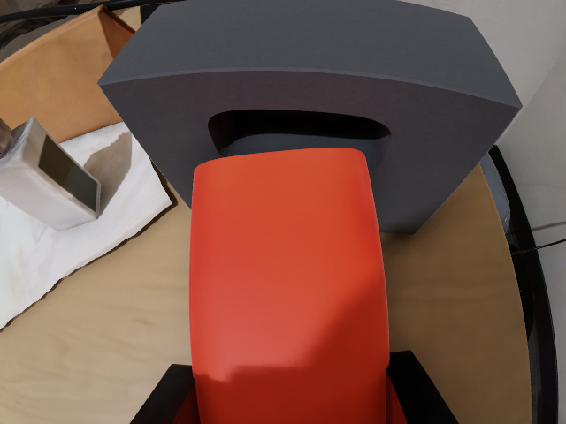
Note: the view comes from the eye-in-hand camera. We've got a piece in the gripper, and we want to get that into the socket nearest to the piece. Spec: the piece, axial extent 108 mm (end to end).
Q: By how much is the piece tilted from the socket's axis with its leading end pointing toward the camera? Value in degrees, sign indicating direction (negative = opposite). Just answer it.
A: 3

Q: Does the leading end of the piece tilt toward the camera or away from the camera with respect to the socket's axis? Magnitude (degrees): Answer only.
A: Toward, 3 degrees

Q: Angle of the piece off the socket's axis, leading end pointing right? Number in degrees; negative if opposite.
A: -11

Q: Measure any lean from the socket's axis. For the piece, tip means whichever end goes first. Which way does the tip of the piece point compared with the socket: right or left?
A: Left

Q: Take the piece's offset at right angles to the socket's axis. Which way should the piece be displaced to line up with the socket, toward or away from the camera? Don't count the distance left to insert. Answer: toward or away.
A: toward

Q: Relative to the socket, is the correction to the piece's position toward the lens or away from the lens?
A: Toward the lens
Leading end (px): (279, 172)
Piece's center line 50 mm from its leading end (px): (293, 389)
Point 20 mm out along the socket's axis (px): (287, 222)
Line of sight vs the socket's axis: 52 degrees
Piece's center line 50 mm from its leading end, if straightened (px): (248, 391)
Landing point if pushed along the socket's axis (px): (282, 156)
